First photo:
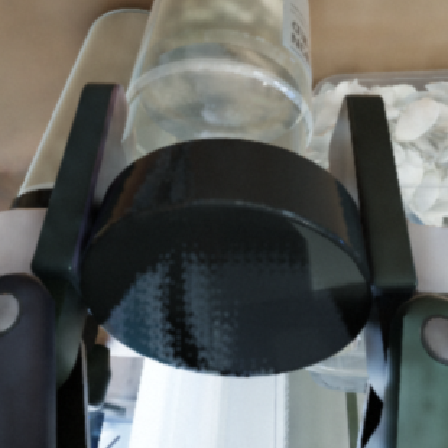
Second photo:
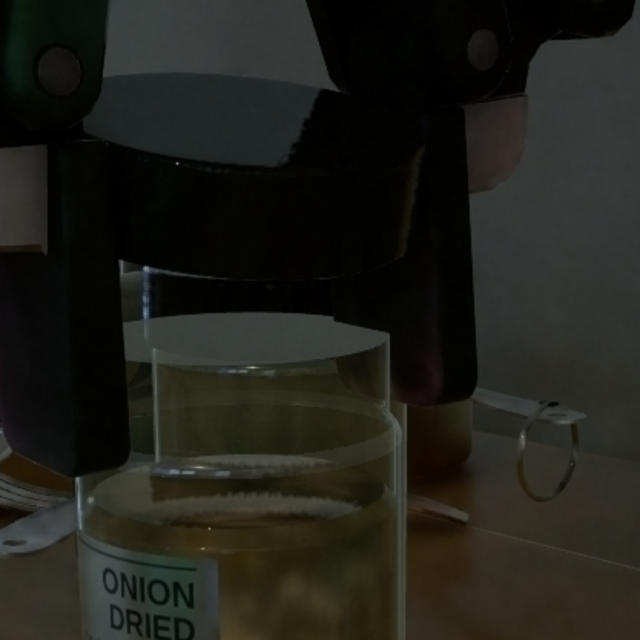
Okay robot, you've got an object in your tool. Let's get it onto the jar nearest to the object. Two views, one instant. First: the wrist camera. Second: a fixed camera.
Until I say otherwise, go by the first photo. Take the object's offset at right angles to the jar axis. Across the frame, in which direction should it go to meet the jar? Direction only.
left
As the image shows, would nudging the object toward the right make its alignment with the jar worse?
Yes
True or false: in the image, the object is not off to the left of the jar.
True
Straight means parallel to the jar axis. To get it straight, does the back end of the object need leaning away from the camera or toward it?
Away from the camera
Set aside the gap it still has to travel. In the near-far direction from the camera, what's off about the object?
It's too near the camera.
